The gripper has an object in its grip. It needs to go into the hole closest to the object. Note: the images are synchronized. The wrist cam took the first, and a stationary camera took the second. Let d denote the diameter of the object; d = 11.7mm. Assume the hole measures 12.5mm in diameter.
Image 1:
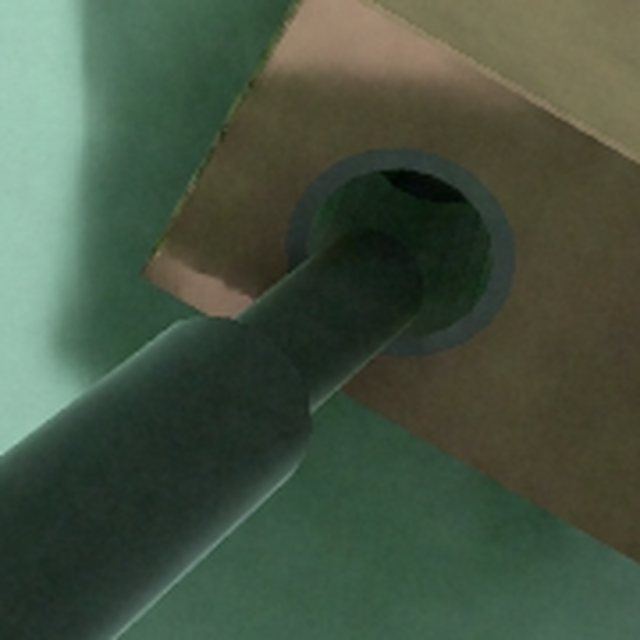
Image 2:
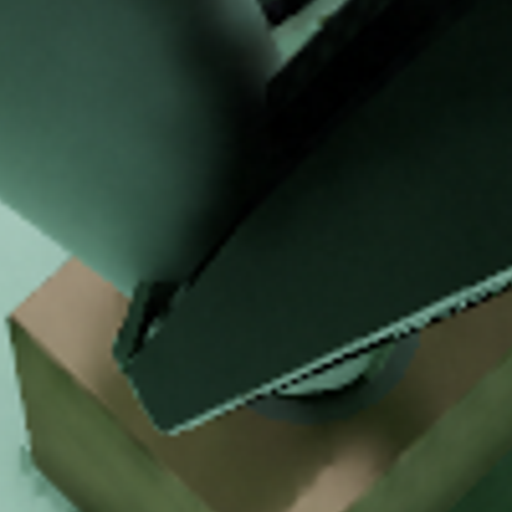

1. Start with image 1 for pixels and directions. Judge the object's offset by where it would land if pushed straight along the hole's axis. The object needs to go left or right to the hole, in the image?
Right
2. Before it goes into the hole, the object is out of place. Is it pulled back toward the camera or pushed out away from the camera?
Pushed out
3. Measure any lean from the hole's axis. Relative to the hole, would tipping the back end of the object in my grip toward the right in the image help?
Yes
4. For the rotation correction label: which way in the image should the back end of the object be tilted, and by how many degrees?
Right, 15°
